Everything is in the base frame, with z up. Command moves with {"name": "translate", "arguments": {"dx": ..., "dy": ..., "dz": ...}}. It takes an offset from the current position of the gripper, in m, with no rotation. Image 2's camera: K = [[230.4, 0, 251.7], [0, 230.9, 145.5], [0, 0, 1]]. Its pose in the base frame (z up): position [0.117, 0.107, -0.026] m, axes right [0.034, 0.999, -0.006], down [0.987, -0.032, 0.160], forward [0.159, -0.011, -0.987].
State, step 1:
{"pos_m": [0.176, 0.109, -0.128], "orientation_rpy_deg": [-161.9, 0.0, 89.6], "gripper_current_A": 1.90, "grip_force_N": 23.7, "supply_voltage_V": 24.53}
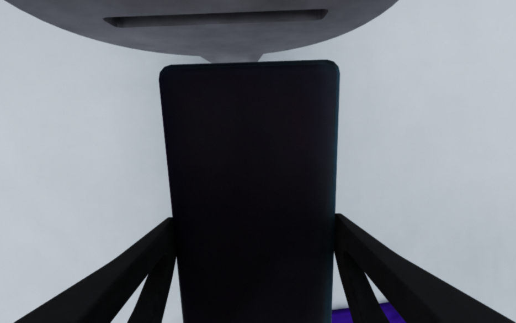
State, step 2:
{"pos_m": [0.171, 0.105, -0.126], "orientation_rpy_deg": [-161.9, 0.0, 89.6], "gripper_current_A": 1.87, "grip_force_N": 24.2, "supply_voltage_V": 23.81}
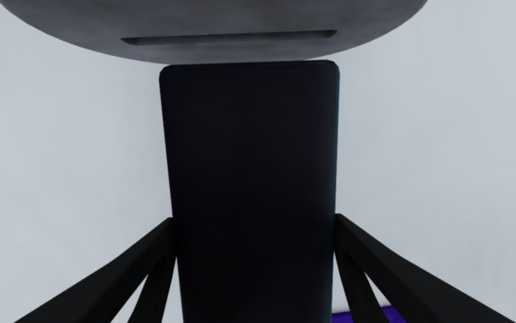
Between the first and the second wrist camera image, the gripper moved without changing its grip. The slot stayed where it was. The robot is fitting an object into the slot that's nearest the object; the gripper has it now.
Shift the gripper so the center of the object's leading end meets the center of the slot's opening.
{"name": "translate", "arguments": {"dx": -0.006, "dy": -0.006, "dz": 0.012}}
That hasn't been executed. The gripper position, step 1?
[0.176, 0.109, -0.128]
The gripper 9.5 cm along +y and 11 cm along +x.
{"name": "translate", "arguments": {"dx": 0.110, "dy": 0.095, "dz": 0.000}}
